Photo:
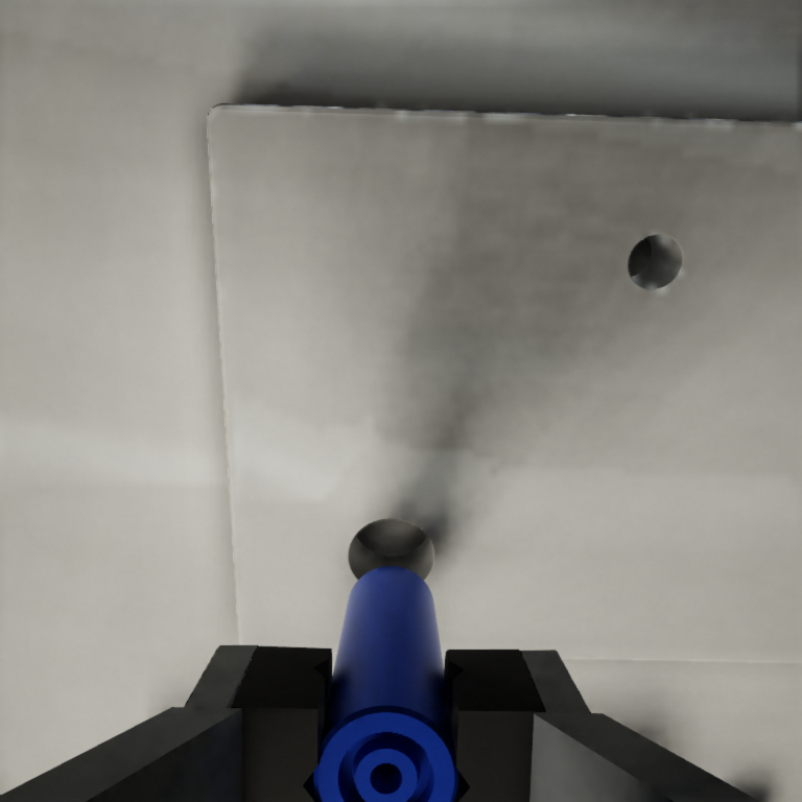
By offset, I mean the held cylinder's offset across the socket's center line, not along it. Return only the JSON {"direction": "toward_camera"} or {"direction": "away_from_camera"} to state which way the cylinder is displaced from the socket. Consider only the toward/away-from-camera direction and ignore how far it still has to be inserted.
{"direction": "away_from_camera"}

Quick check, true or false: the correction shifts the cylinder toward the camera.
True

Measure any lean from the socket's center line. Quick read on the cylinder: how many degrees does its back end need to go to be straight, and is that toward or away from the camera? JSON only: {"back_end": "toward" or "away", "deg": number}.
{"back_end": "away", "deg": 15}

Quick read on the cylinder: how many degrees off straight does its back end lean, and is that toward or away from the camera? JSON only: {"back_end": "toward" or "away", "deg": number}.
{"back_end": "toward", "deg": 15}

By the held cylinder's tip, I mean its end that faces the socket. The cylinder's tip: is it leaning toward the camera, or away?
away
